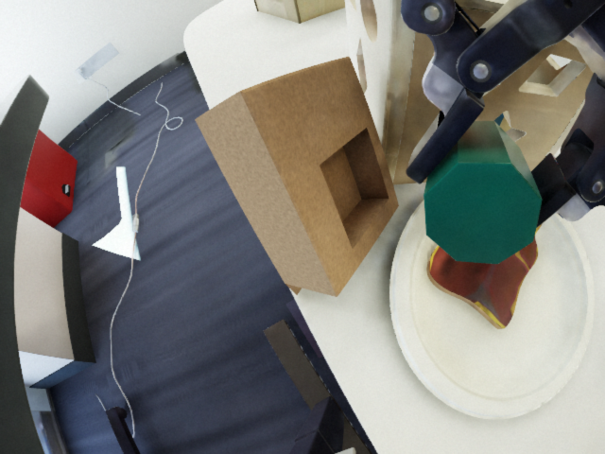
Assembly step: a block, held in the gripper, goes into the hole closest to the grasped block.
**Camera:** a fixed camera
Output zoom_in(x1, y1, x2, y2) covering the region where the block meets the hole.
zoom_in(250, 90, 550, 390)
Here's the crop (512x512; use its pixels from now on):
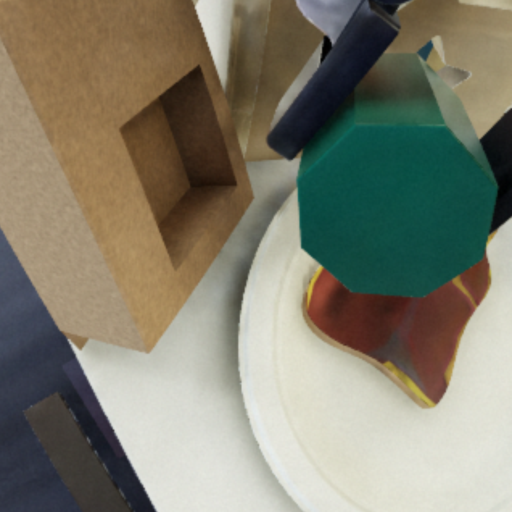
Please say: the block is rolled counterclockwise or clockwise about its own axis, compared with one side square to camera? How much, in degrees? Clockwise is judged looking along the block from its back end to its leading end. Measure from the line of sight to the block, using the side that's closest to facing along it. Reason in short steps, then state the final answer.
Across its leading end, its midline runs from (305, 125) to (311, 199)
Square to the camera, that would run from (308, 121) to (309, 205)
So it's rolled about 30° counterclockwise
So: Counterclockwise, 30°
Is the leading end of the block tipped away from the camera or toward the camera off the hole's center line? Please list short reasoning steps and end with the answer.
If it were straight, the block would be seen about 73° from end-on
It's seen about 83° from end-on
Its back end leans 83 - 73 = 10° away from the camera, so its leading end points toward the camera
So: Toward
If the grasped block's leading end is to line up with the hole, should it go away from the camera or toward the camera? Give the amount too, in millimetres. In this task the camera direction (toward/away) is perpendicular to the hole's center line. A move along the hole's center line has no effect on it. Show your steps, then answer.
Leading end at (309, 163), hole at (189, 161)
Gap along the axis ≈ 32.5 mm
Pushed straight in, it lands at (187, 168)
Its miss has a component of 2.4 px toward the camera
Scale that way ≈ 2.04 px/mm
Offset = 2.4 / 2.04 = 1.2 mm
So: Away, 1.2 mm
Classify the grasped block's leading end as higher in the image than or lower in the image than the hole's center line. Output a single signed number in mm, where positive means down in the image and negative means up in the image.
1.5
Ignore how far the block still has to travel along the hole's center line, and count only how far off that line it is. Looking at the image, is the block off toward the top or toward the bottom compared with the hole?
It's off toward the bottom of the image.
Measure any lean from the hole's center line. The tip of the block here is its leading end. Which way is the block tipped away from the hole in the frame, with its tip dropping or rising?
rising
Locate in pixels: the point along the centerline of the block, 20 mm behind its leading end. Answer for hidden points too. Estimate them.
(396, 165)
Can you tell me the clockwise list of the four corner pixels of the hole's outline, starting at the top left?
(118, 128), (199, 64), (237, 185), (175, 272)
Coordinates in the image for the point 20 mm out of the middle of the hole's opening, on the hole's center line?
(260, 158)
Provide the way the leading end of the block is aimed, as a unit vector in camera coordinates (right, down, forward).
[-0.84, -0.05, 0.54]
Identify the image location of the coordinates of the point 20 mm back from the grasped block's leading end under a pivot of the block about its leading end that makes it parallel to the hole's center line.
(396, 162)
